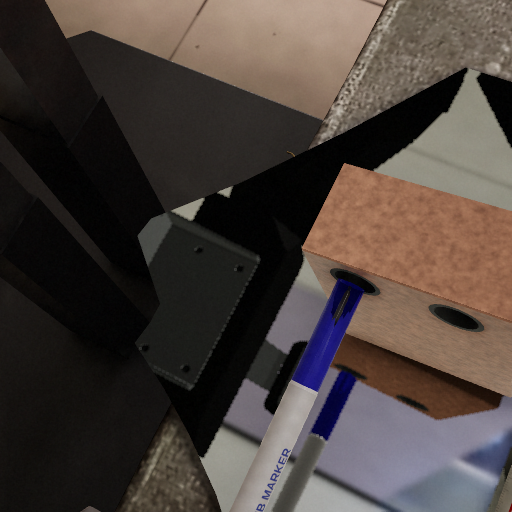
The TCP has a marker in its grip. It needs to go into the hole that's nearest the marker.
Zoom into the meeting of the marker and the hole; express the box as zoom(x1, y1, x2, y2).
zoom(270, 220, 430, 380)
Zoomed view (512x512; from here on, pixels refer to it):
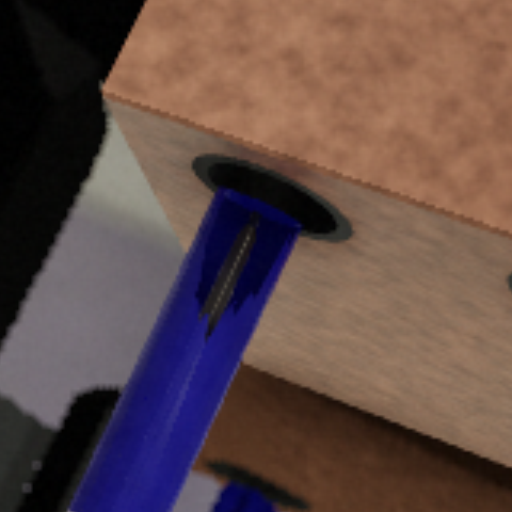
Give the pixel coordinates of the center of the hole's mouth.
(271, 198)
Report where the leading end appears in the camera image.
(259, 207)
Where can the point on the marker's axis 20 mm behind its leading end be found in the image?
(182, 375)
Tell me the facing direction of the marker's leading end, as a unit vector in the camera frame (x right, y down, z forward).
[0.43, -0.89, 0.12]
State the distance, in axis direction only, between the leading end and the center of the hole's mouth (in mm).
2.2
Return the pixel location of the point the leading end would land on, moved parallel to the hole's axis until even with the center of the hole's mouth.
(267, 190)
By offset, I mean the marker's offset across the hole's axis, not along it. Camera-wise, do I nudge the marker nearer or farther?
farther
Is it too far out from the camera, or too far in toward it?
Too far in toward the camera, 2.2 mm.
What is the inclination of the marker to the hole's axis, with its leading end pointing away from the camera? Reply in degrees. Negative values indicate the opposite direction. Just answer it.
-8
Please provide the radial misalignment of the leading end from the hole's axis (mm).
2.4
